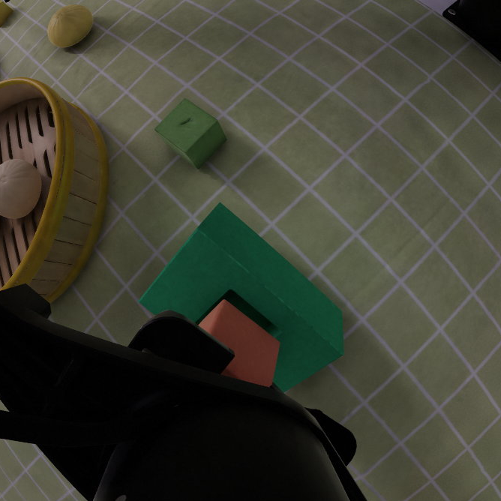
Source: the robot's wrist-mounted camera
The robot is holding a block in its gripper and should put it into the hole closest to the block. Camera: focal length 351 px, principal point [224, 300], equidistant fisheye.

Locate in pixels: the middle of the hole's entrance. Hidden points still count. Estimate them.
[234, 329]
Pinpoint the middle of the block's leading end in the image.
[230, 341]
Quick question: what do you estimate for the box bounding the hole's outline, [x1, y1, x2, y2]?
[189, 288, 283, 365]
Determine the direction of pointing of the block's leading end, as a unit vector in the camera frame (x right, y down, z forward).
[0.25, -0.53, 0.81]
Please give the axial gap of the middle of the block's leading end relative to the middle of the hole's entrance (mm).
17.6 mm
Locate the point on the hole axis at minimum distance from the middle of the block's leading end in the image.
[227, 350]
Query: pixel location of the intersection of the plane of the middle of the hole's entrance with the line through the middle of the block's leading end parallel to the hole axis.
[238, 320]
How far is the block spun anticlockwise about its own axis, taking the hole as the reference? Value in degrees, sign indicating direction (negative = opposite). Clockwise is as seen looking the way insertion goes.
1.8
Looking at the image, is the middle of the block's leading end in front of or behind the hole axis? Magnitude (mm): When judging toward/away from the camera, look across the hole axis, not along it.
in front, 6.8 mm
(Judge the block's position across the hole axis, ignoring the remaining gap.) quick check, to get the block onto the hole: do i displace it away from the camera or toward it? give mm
away from the camera, 6.8 mm
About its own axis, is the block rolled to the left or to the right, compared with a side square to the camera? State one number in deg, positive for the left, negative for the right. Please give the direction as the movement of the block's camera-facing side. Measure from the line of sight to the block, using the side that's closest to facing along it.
-21.7
